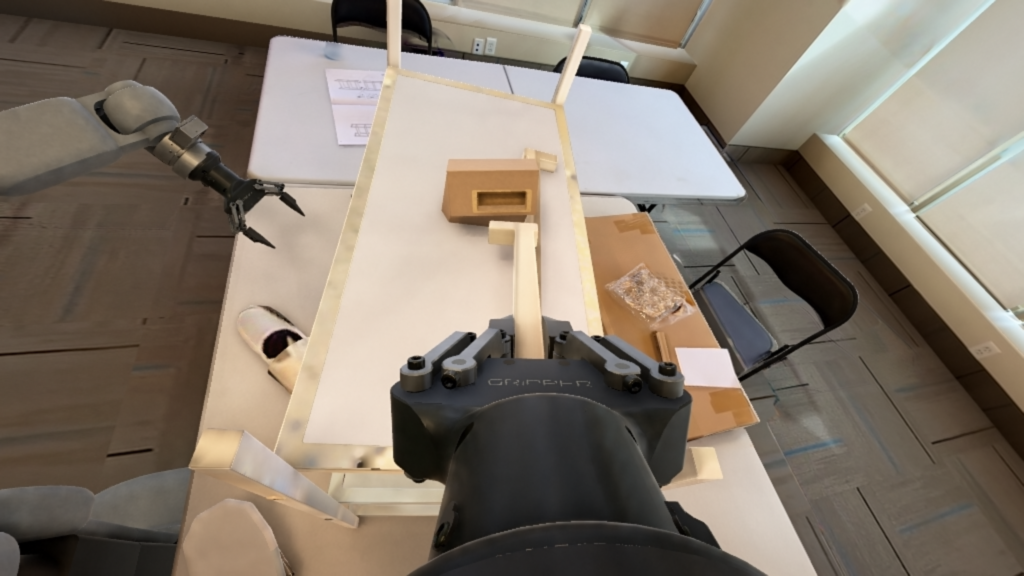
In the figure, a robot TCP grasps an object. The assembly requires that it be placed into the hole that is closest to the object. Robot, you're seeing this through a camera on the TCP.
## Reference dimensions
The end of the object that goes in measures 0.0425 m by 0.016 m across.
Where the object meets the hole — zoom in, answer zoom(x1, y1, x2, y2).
zoom(400, 140, 620, 360)
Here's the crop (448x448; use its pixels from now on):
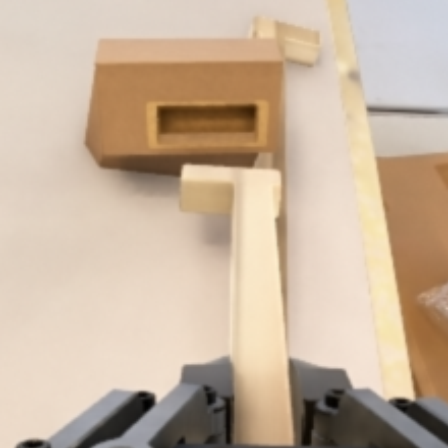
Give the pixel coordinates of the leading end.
(230, 183)
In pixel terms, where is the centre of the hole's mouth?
(207, 124)
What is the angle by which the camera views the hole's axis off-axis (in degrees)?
24°
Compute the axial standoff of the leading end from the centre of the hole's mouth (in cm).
1.47 cm
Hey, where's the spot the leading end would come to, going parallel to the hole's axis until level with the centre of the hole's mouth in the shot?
(228, 168)
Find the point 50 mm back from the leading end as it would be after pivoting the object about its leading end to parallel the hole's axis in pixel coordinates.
(239, 243)
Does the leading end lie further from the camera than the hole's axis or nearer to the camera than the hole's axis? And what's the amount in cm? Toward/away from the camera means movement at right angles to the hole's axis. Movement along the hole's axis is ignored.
Further, 2.22 cm
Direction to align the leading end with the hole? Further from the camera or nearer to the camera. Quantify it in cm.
Nearer, 2.22 cm
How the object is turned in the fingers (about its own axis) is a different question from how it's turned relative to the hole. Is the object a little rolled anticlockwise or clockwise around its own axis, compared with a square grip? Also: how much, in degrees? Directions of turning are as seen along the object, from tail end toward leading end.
Clockwise, 2°
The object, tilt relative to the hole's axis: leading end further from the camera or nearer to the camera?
Further
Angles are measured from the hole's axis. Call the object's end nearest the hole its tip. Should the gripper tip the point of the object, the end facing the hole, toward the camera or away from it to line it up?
Toward the camera
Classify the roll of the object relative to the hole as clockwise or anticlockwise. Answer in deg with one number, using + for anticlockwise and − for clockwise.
-3
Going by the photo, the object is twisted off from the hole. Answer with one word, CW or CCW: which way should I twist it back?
CCW
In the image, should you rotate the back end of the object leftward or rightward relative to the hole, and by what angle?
Rightward, 4°
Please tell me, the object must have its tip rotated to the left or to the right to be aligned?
To the left.
